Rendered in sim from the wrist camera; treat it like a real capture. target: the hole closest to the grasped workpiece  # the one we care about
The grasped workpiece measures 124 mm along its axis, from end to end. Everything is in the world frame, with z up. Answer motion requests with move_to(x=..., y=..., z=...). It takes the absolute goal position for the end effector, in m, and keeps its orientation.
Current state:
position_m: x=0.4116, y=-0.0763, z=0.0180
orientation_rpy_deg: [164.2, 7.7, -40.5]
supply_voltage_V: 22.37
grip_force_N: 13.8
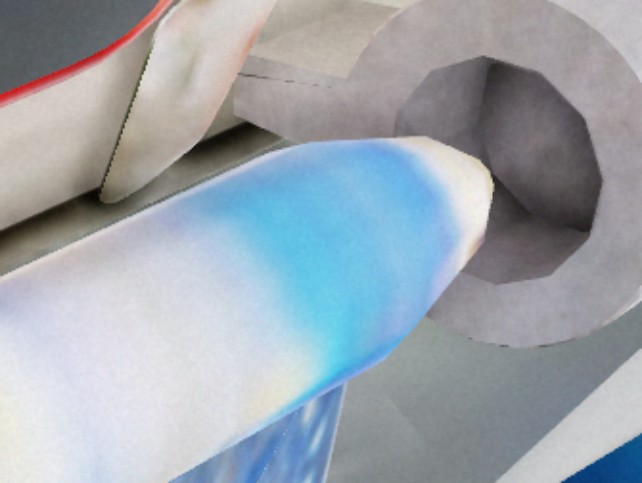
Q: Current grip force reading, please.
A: 13.8 N
